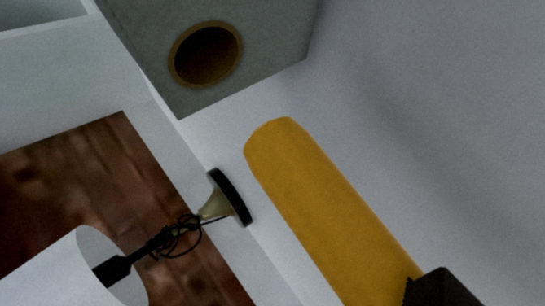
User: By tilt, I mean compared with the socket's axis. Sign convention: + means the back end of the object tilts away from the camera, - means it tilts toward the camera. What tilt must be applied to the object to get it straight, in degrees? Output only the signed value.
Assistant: +3.9

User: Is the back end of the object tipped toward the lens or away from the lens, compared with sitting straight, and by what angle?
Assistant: Toward the lens, 3.9°

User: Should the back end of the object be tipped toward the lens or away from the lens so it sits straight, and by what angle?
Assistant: Away from the lens, 3.9°

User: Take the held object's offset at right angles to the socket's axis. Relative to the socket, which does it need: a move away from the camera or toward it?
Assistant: away

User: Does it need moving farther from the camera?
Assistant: Yes.
